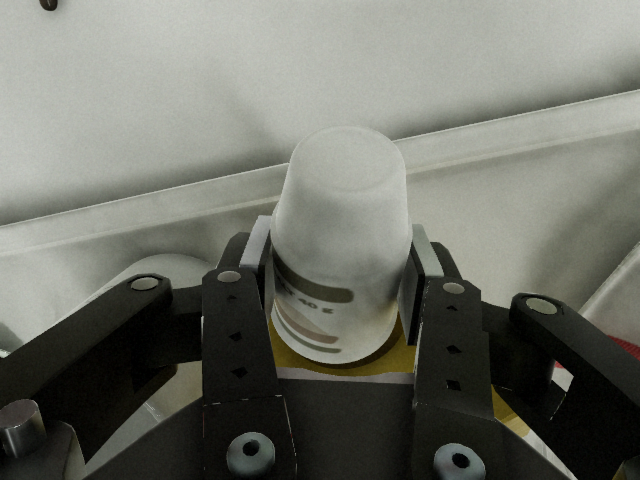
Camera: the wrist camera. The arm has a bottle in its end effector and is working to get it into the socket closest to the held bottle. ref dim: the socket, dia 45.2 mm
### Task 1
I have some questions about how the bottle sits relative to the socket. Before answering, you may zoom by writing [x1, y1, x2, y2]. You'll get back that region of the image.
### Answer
[90, 90, 470, 470]
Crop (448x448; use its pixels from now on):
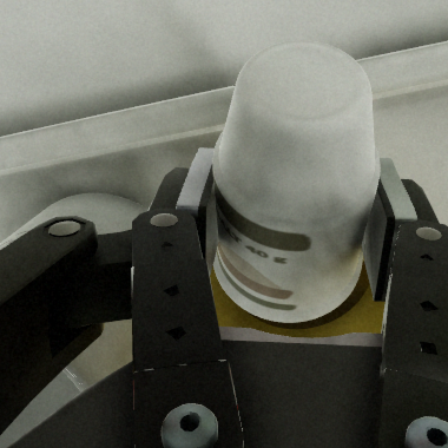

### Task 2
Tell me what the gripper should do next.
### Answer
Swing the bottle's tail end 11° left and 3° away from the camera, pivoting on its leading end. Shift the bottle 3 mm right and 2 mm away from the camera. Then slide it straight in.

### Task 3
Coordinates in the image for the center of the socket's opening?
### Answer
x=299, y=258

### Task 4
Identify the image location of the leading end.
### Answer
x=287, y=253

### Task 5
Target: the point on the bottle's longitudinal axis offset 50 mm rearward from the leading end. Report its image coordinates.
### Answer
x=298, y=142

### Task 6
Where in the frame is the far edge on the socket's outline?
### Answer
x=282, y=200

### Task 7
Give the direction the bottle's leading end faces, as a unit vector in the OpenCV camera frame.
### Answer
[-0.03, 0.60, 0.80]

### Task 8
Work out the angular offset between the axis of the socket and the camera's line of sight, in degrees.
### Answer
30°

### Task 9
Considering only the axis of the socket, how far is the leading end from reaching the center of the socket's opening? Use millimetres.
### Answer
8 mm

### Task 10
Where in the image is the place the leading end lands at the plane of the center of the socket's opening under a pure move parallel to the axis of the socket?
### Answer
x=290, y=266

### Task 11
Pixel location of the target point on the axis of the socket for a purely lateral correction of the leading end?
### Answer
x=296, y=245
